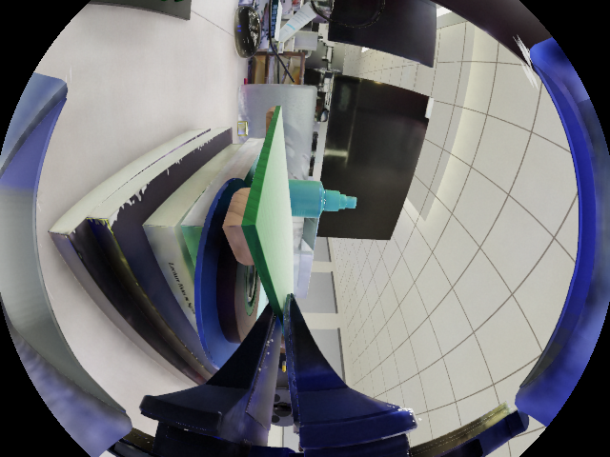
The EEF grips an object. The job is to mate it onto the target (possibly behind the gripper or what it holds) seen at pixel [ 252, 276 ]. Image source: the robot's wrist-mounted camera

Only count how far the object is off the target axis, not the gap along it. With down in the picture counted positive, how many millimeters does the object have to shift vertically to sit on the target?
33.9 mm

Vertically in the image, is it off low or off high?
High

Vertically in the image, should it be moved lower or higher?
Lower

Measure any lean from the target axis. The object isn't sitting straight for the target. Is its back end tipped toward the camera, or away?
Toward

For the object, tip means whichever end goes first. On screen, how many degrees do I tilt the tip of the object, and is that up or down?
6°, up
